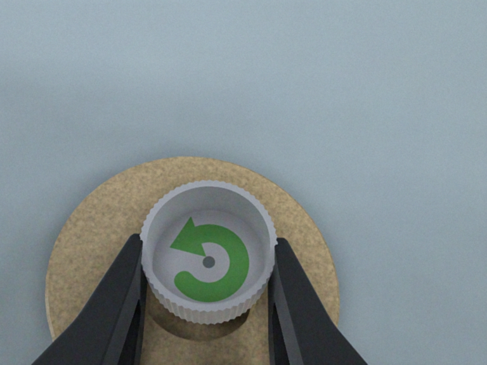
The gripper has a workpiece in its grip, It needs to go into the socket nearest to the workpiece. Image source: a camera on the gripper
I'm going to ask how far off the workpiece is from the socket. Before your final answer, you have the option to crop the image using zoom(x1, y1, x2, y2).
zoom(50, 95, 320, 365)
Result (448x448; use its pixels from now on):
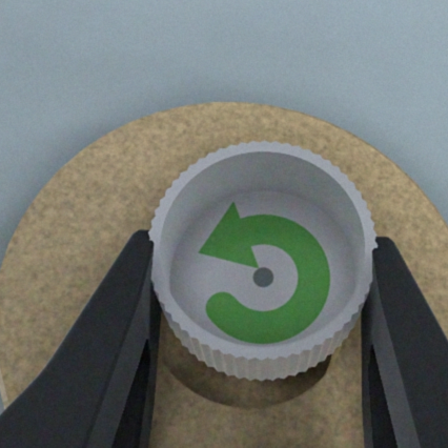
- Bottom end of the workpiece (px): (263, 280)
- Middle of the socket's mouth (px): (248, 306)
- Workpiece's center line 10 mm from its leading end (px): (263, 260)
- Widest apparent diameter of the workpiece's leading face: 201 px
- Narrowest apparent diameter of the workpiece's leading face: 193 px
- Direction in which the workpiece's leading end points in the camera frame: [-0.05, 0.42, 0.91]
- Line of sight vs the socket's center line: 22°
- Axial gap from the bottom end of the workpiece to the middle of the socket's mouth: 0.82 cm
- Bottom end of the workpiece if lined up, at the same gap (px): (255, 287)
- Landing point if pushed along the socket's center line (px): (255, 299)
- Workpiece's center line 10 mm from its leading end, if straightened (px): (273, 254)
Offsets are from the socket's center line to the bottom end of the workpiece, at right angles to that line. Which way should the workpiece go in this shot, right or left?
It should go left.
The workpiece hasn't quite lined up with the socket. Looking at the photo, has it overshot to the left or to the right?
It has overshot to the right.
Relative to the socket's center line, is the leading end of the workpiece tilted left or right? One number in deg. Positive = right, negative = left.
6
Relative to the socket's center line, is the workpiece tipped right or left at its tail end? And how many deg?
Left, 6°
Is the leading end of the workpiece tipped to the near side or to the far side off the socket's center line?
Far side
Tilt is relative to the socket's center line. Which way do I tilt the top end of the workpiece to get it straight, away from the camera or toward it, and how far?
Away from the camera, 8 degrees
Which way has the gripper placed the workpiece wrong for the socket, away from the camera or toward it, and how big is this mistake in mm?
Away from the camera, 1.5 mm.
